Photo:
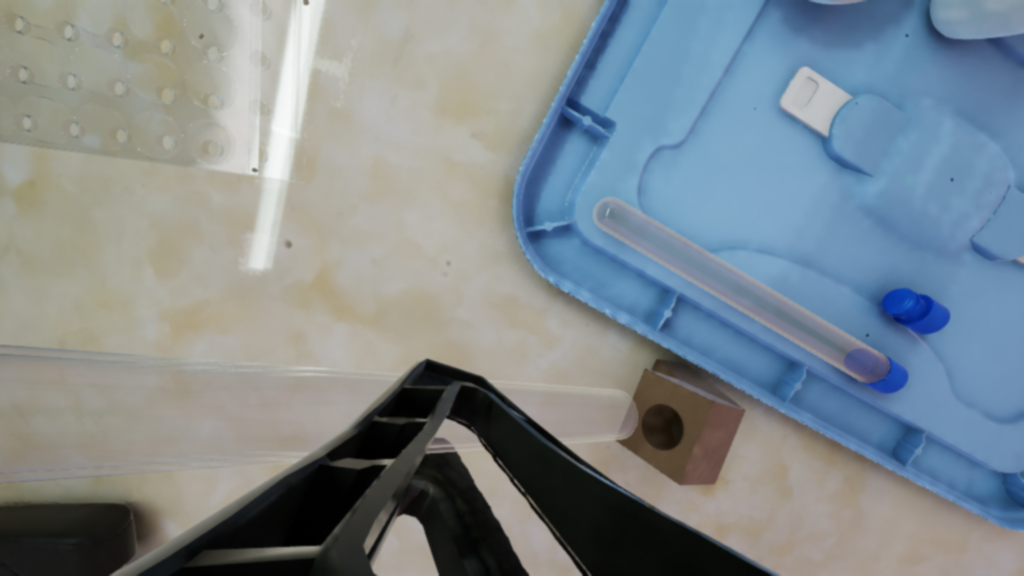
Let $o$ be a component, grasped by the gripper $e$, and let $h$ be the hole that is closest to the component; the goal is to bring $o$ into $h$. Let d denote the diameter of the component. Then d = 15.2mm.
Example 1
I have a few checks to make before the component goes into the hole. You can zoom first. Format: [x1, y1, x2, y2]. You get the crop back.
[470, 300, 680, 510]
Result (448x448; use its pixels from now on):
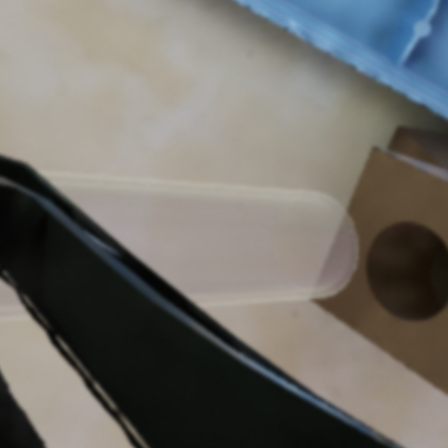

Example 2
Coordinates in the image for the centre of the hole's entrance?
(408, 270)

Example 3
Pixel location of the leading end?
(311, 243)

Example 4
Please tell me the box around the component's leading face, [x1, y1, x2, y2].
[268, 191, 358, 298]

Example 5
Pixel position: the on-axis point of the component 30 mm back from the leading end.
(184, 243)

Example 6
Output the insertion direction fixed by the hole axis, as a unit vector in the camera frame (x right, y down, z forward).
[0.73, 0.29, 0.62]

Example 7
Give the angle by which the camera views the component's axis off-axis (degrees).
31 degrees

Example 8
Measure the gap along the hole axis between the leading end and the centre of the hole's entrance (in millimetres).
28.0 mm

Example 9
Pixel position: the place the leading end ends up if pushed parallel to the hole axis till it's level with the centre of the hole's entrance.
(404, 259)

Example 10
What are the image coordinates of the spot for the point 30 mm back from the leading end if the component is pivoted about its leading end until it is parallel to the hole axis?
(178, 220)

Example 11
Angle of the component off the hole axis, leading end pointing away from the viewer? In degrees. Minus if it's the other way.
+2

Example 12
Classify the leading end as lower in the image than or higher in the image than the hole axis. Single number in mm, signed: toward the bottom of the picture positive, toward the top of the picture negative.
-1.6

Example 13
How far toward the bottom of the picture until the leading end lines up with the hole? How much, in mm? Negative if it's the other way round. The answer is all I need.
+1.6

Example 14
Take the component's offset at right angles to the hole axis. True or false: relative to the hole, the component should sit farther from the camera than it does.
False

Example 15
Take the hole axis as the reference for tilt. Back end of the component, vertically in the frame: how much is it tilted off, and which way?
5°, down

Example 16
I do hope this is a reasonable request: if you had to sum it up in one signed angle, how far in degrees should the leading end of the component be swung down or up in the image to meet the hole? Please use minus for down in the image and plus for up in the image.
-5°
